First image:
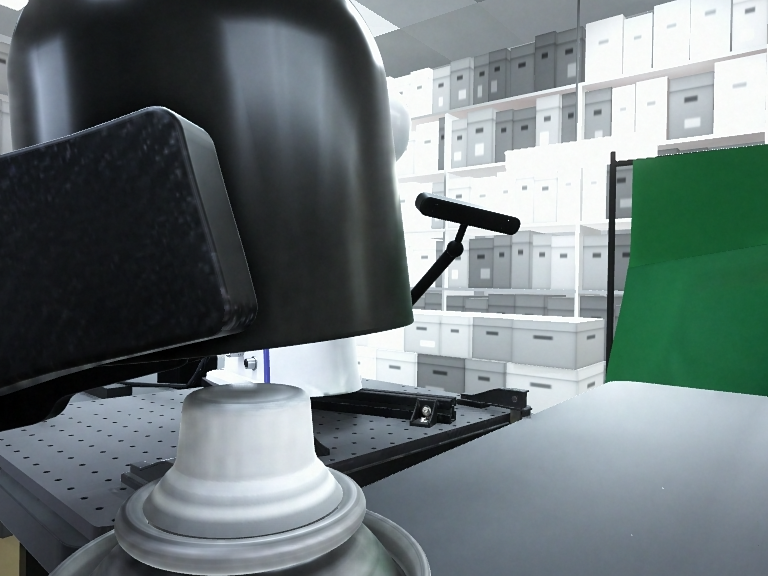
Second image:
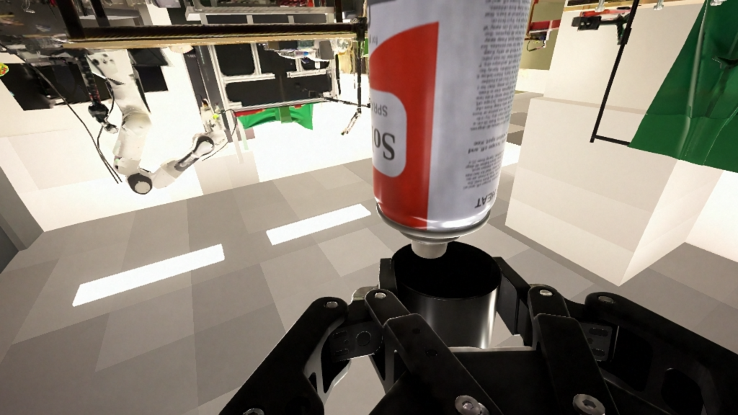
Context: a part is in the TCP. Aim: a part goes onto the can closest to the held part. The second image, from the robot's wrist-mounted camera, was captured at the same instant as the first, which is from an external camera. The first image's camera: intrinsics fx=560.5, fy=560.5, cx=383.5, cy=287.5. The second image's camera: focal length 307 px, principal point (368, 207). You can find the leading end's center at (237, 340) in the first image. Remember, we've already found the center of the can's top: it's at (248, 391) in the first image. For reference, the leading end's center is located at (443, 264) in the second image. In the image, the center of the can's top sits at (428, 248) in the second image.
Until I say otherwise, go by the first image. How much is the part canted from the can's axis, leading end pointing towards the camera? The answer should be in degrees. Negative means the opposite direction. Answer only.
3
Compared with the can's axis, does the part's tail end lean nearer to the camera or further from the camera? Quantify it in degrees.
further, 3°
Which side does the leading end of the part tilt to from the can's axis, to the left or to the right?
right
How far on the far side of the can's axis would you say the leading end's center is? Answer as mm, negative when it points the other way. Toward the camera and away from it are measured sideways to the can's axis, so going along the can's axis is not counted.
8
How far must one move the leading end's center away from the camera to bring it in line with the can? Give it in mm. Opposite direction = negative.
-8
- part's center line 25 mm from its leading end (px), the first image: (221, 173)
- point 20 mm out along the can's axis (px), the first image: (251, 244)
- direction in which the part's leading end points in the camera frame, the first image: [0.10, 0.99, -0.01]
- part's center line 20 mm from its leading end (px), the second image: (441, 297)
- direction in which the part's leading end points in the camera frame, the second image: [-0.04, -0.93, -0.37]
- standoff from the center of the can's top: 6 mm
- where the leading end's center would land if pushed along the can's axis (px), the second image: (444, 254)
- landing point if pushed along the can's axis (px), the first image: (237, 381)
